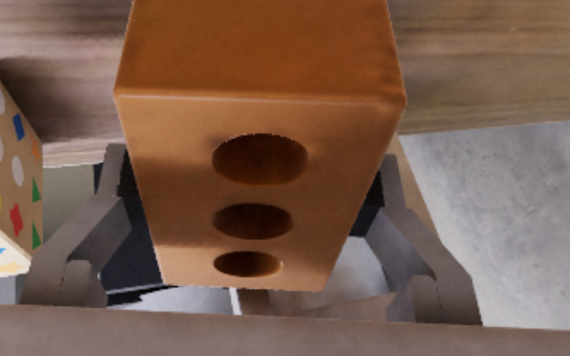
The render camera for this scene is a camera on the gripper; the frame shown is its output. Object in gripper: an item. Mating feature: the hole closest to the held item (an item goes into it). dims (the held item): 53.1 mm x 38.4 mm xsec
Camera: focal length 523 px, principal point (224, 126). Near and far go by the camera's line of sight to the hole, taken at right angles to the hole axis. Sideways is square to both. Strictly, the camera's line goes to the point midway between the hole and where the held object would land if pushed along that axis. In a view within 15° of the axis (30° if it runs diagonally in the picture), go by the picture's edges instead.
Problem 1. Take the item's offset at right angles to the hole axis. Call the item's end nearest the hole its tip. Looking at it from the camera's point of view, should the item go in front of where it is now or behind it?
behind
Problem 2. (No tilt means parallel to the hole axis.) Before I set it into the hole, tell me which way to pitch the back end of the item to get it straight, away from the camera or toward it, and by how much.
Toward the camera by 5°
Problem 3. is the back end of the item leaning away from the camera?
yes
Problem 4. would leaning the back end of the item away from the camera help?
no
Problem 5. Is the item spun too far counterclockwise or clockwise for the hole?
Clockwise
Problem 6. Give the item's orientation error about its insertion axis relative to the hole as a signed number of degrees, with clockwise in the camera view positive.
13°
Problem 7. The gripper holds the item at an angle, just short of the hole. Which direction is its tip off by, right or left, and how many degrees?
Right, 2 degrees
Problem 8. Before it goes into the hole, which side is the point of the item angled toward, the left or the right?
It's angled toward the right.
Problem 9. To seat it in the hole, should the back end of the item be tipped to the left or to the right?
right
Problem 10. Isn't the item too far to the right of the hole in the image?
No
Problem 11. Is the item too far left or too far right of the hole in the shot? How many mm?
Left, 31 mm
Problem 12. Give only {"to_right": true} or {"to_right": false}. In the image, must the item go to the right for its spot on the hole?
{"to_right": true}
